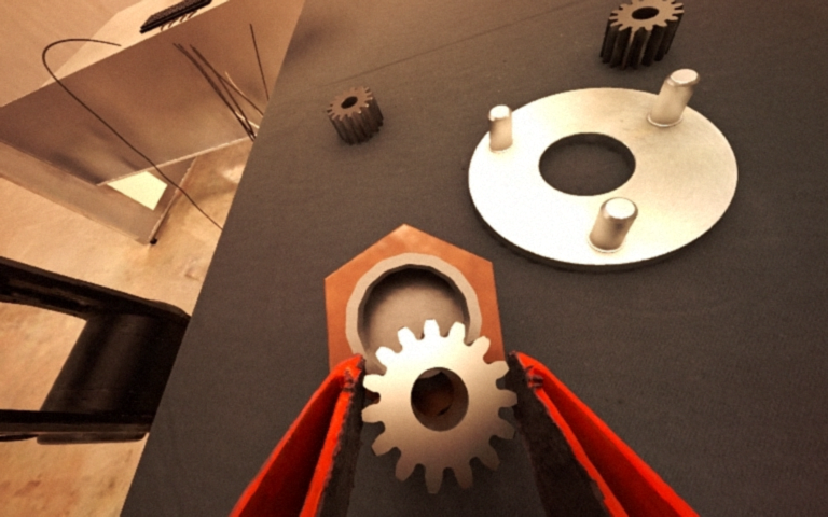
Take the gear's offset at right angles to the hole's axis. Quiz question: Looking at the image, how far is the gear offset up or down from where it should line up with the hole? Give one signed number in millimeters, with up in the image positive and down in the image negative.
-24.1 mm

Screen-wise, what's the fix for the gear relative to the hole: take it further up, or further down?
Take it further up on the screen.

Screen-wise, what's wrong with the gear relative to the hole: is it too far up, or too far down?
It's too far down on the screen.

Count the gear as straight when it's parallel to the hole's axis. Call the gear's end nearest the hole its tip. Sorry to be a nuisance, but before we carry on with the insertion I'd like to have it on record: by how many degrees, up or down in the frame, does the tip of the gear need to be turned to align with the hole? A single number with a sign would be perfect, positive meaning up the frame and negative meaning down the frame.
+13°

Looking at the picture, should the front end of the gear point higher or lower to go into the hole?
higher

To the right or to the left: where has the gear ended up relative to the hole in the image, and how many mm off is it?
To the right, 6.5 mm

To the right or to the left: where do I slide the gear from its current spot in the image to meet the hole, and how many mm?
To the left, 6.5 mm
